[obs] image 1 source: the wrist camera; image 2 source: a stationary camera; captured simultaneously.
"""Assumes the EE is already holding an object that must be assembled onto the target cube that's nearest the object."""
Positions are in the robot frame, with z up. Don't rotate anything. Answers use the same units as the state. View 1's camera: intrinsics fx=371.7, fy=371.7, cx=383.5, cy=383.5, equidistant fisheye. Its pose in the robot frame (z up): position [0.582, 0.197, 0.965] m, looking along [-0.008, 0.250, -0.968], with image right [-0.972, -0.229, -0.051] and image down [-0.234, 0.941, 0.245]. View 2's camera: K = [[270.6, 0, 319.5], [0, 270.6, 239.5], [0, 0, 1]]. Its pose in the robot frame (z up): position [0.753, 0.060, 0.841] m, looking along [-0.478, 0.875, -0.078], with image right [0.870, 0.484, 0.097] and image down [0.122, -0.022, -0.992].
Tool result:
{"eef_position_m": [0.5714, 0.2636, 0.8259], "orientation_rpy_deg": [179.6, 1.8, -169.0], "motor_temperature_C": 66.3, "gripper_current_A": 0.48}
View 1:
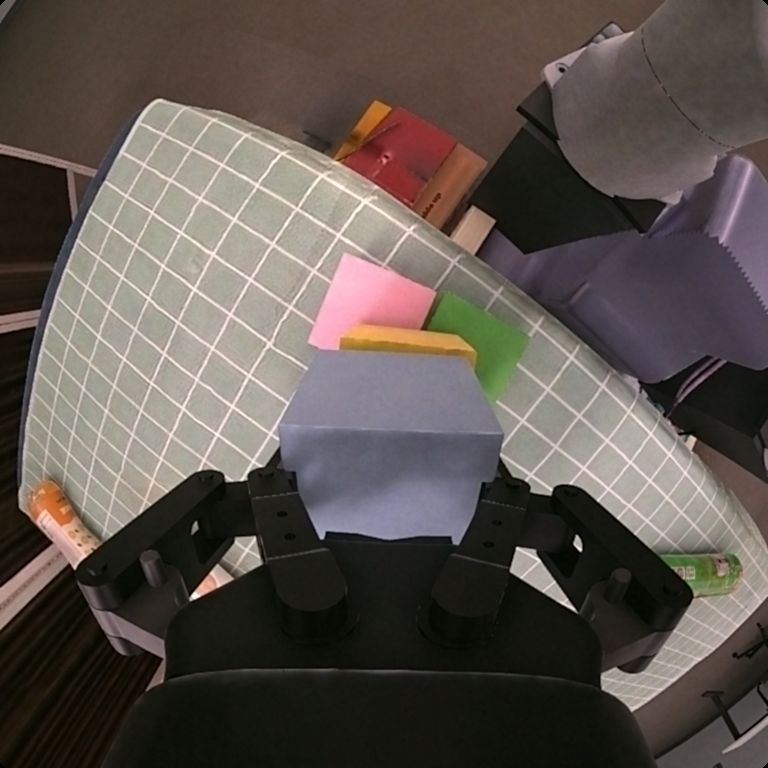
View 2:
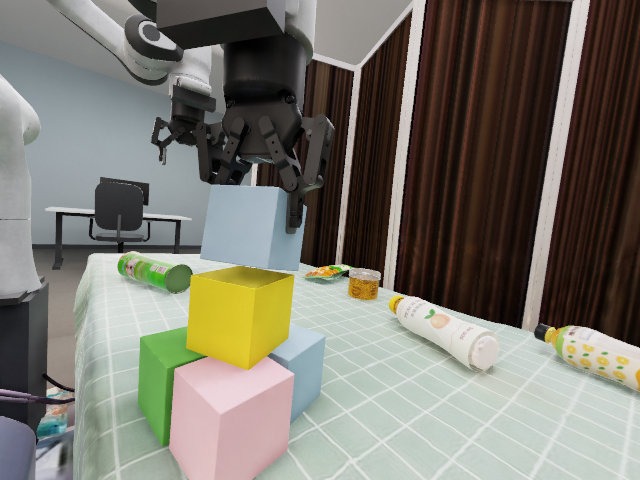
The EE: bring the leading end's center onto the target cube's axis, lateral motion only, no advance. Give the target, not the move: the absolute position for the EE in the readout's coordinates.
[0.5662, 0.2618, 0.8259]

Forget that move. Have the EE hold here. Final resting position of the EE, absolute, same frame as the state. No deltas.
[0.5714, 0.2636, 0.8259]
